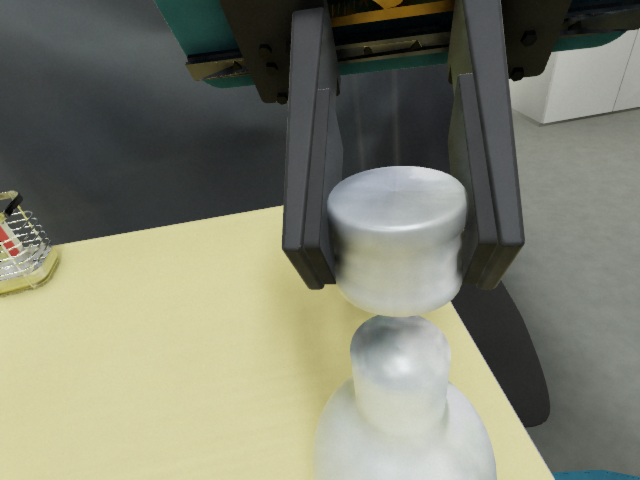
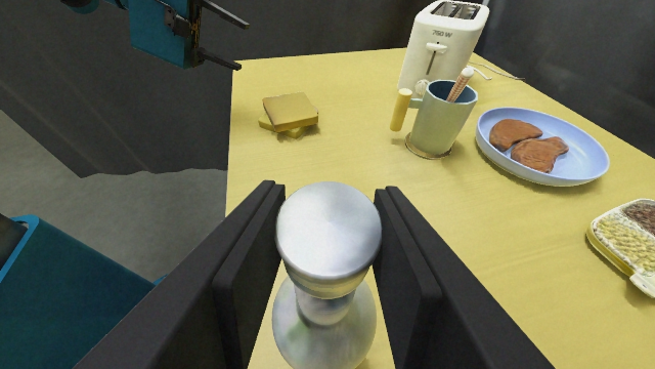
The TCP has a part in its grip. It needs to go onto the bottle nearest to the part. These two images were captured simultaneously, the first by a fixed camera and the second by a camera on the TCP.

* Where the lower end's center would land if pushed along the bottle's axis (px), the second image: (326, 278)
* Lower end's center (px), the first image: (396, 277)
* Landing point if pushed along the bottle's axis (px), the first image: (397, 347)
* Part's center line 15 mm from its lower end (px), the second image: (328, 234)
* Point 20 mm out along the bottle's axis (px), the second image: (325, 259)
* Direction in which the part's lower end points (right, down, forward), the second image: [-0.02, 0.60, 0.80]
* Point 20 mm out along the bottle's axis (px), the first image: (398, 295)
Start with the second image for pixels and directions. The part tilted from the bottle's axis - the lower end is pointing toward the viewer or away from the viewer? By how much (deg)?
4 deg away
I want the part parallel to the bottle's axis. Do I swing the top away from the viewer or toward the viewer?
Away
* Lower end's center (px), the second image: (327, 252)
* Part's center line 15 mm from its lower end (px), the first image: (395, 222)
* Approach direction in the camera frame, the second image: [-0.02, 0.65, 0.76]
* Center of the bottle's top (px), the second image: (325, 278)
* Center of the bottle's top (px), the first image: (399, 348)
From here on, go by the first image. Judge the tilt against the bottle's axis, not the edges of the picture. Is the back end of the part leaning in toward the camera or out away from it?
away
